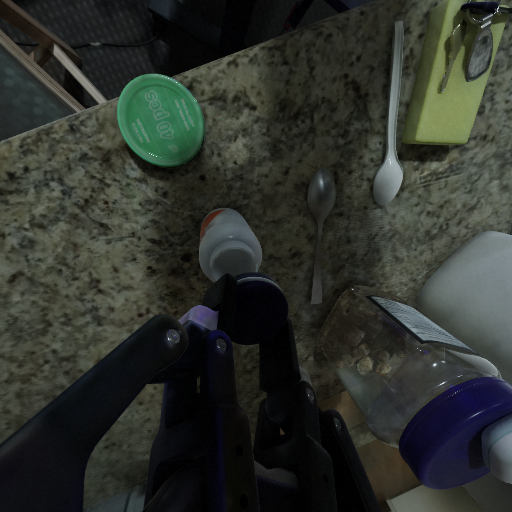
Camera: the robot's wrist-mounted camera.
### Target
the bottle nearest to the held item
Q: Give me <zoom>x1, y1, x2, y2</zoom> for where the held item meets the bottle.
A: <zoom>170, 200, 310, 340</zoom>
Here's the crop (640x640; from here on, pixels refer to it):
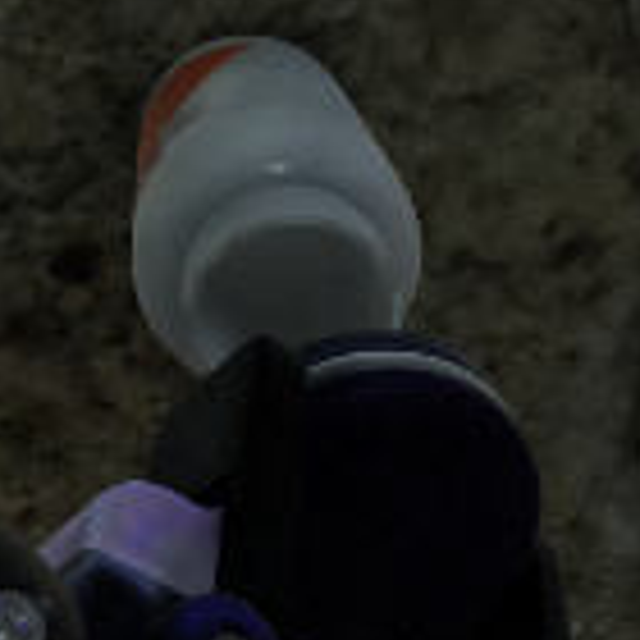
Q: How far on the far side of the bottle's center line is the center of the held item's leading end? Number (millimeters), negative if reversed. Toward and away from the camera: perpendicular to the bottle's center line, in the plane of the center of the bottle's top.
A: 6
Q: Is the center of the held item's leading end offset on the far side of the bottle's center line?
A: yes
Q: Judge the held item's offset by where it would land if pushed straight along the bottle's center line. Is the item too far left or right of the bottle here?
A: right
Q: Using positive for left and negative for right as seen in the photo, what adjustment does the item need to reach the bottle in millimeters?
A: +3 mm
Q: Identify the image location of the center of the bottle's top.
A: (295, 317)
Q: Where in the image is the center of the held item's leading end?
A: (362, 467)
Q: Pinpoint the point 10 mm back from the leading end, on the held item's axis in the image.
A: (377, 513)
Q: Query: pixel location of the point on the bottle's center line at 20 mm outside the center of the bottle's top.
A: (311, 379)
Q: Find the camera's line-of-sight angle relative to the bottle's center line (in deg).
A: 26
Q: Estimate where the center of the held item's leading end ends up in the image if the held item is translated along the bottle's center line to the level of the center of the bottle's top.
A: (325, 346)
